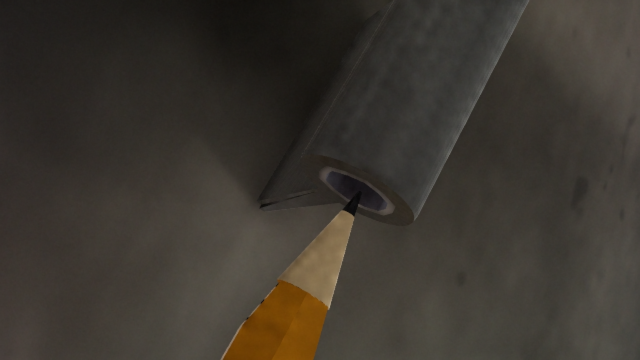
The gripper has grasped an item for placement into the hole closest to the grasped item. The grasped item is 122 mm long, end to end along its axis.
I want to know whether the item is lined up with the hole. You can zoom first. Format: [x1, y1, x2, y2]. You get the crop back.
[200, 80, 480, 360]
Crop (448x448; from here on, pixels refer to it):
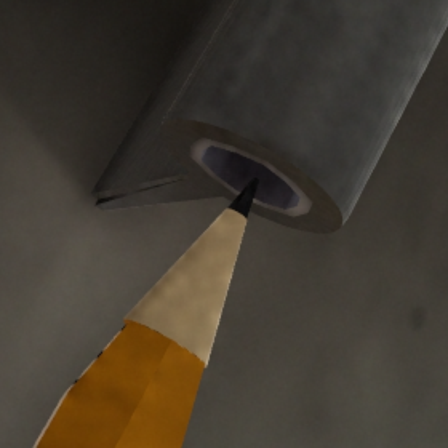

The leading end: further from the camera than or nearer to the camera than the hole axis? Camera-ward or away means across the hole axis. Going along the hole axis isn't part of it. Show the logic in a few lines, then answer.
Leading end at (256, 179), hole at (249, 178)
Gap along the axis ≈ 1.0 mm
Pushed straight in, it lands at (264, 165)
Its miss has a component of 18.7 px nearer to the camera
Scale that way ≈ 5.24 px/mm
Offset = 18.7 / 5.24 = 3.6 mm
Final answer: Nearer

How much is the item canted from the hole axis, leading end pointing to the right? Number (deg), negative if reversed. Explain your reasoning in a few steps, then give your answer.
Leading end at (256, 179)
10 mm back along its center line: (173, 328)
If it were straight, that would be at (174, 328)
The difference has a component of 0.8 px to the left
At about 17.95 px/mm, that's 0.8 / 17.95 = 0.0 mm
Its tail end leans asin(0.0 / 10) = 0° that way
Final answer: 0

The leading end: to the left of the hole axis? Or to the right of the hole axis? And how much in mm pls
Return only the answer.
0.4 mm right
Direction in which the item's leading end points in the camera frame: [0.48, -0.83, 0.29]
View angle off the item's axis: 72°
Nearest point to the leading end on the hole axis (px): (242, 191)
